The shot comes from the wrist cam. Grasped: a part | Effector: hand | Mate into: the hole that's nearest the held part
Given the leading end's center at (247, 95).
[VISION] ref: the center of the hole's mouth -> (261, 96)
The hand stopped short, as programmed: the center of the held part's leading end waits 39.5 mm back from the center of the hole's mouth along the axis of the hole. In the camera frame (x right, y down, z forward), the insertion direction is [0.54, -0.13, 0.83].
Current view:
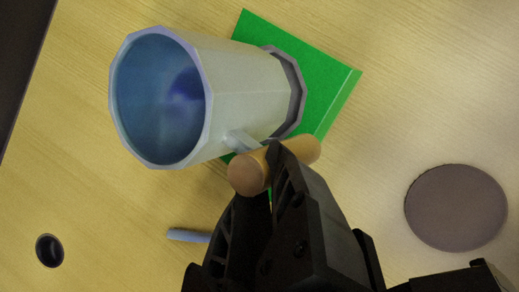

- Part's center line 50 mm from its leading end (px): (211, 97)
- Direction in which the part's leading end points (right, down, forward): [0.49, -0.17, 0.86]
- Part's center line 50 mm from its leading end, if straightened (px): (207, 95)
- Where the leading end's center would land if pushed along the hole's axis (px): (271, 95)
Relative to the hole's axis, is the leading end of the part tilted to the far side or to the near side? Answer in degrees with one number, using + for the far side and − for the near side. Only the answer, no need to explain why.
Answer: 4
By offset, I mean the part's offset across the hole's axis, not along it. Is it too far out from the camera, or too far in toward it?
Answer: Too far in toward the camera, 11 mm.
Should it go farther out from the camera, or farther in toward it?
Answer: Farther out from the camera, 11 mm.
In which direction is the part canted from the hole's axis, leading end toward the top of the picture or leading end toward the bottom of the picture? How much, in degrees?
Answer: Up, 2°
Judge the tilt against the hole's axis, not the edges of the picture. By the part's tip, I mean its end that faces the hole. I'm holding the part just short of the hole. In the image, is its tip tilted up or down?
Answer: Up
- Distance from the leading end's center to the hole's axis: 11 mm
